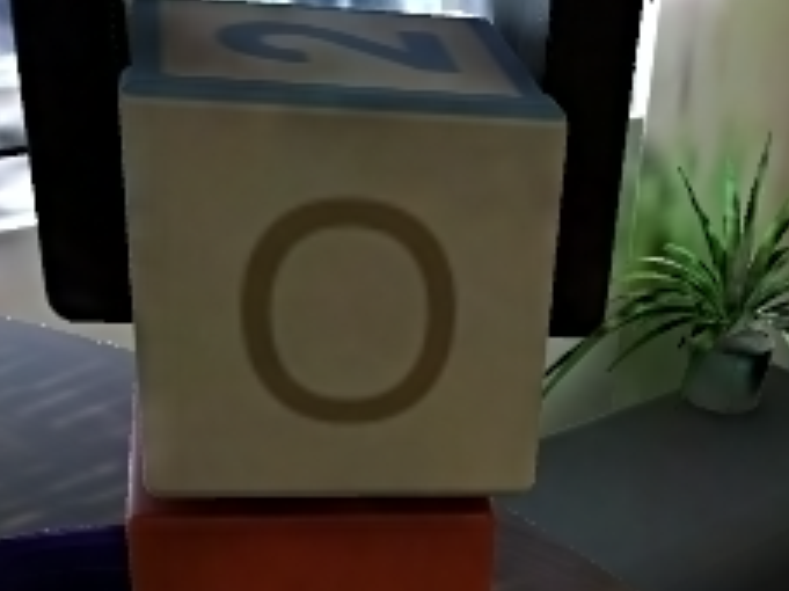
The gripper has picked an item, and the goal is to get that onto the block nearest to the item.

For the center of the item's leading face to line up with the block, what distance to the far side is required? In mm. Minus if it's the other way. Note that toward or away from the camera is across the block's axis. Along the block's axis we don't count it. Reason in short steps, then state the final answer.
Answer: Leading end at (328, 421), block at (305, 437)
Gap along the axis ≈ 2.0 mm
Pushed straight on, it lands at (328, 442)
Its miss has a component of 4.7 px to the near side
Scale that way ≈ 4.92 px/mm
Offset = 4.7 / 4.92 = 1.0 mm
=> 1.0

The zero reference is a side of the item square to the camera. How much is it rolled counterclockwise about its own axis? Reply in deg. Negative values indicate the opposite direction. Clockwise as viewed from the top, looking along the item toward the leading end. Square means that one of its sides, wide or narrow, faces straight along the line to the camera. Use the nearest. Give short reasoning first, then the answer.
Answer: Across its leading end, its midline runs from (144, 419) to (502, 422)
Square to the camera, that would run from (145, 412) to (504, 429)
So it's rolled about 5° counterclockwise
=> 5

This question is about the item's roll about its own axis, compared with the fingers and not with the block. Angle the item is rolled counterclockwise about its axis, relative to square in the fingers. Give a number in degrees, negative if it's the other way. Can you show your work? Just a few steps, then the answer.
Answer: Across its leading end, its midline runs from (144, 419) to (502, 422)
Square in the fingers, that would run from (144, 418) to (502, 423)
So it's rolled about 1° counterclockwise
=> 1

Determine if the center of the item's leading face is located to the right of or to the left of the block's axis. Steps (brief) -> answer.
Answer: Leading end at (328, 421), block at (305, 437)
Gap along the axis ≈ 2.0 mm
Pushed straight on, it lands at (328, 442)
Its miss has a component of 23.2 px right
Scale that way ≈ 11.65 px/mm
Offset = 23.2 / 11.65 = 2.0 mm
=> right

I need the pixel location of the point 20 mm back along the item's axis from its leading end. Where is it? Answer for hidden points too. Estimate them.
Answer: (330, 186)

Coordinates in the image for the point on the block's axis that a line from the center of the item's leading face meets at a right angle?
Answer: (305, 415)

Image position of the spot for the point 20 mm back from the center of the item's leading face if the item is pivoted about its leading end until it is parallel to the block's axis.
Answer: (328, 186)
